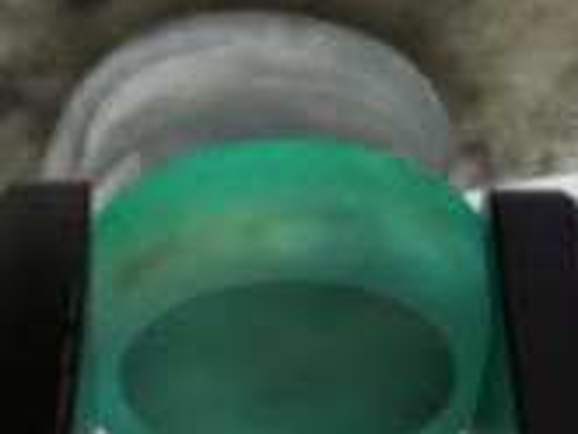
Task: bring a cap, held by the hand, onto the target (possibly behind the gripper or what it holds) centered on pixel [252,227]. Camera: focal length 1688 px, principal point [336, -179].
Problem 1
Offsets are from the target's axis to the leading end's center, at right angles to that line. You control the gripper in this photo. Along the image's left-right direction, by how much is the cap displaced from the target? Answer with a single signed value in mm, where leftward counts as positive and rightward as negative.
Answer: -2.8 mm
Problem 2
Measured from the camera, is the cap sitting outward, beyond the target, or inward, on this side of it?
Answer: Inward
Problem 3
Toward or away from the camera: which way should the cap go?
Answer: Away from the camera
